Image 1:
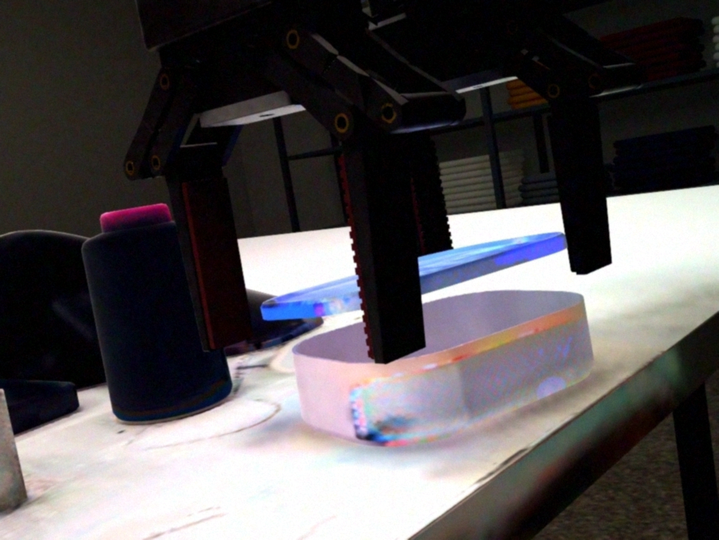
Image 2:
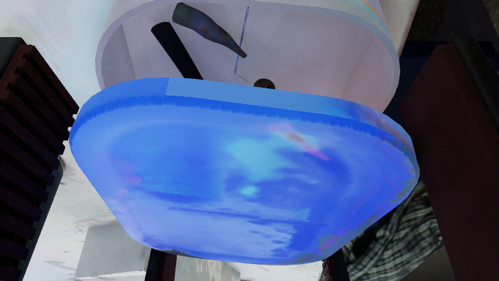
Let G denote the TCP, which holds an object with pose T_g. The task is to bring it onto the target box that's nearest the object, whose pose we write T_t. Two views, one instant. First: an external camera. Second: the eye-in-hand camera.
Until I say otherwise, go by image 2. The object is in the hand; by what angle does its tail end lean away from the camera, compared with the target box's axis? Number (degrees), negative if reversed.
1
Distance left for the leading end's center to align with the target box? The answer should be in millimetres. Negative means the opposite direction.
-1.1
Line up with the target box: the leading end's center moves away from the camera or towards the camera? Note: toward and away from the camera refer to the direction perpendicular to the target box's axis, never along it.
Towards
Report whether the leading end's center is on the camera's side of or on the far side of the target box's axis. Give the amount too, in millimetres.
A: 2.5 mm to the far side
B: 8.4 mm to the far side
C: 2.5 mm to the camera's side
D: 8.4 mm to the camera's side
B
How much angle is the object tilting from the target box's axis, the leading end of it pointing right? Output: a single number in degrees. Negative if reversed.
5
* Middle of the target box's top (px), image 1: (439, 321)
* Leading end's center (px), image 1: (417, 281)
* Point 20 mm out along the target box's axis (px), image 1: (432, 277)
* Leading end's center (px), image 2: (237, 205)
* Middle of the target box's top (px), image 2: (240, 149)
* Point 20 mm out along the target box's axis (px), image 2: (240, 195)
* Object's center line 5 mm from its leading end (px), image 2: (235, 218)
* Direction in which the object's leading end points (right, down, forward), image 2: [0.08, -0.83, 0.55]
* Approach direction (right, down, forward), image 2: [-0.01, -0.83, 0.56]
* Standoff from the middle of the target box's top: 20.4 mm
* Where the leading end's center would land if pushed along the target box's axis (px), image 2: (237, 160)
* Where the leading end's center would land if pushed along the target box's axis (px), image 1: (424, 325)
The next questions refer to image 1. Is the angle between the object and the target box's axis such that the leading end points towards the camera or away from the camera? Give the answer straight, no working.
Towards
